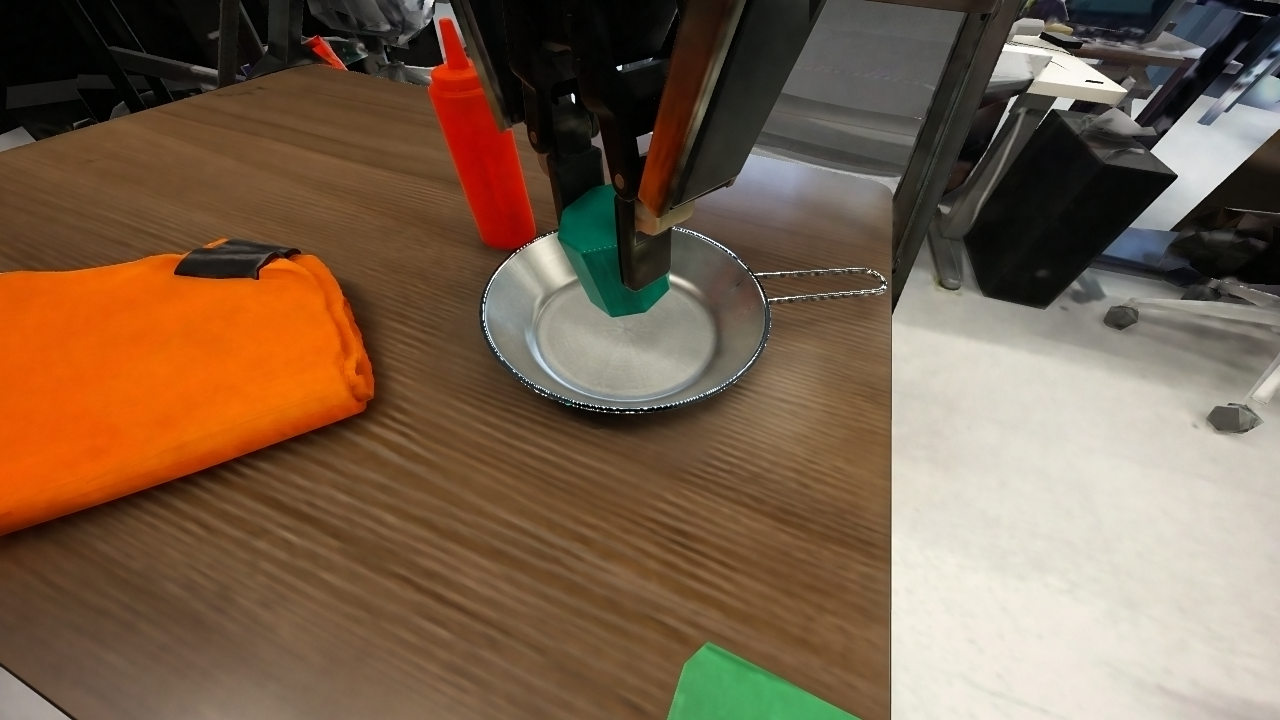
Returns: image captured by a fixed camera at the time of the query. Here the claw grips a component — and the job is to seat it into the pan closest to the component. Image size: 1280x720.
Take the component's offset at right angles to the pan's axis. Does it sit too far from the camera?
No.
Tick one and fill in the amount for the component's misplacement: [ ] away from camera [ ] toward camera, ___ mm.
Toward camera, 2.2 mm
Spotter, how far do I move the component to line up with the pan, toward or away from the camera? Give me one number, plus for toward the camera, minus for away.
-2.2 mm
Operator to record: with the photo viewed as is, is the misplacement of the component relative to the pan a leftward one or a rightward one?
Rightward
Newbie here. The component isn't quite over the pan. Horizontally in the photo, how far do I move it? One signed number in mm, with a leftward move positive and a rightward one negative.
+1.2 mm
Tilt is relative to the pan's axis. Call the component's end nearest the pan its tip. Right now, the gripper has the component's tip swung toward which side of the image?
Right
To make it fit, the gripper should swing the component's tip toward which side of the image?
Left
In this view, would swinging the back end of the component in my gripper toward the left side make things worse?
Yes
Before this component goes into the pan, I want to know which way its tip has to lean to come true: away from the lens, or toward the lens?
Toward the lens
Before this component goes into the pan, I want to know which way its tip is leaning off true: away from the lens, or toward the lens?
Away from the lens
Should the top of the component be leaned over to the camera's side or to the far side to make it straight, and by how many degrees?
To the far side, 9 degrees.
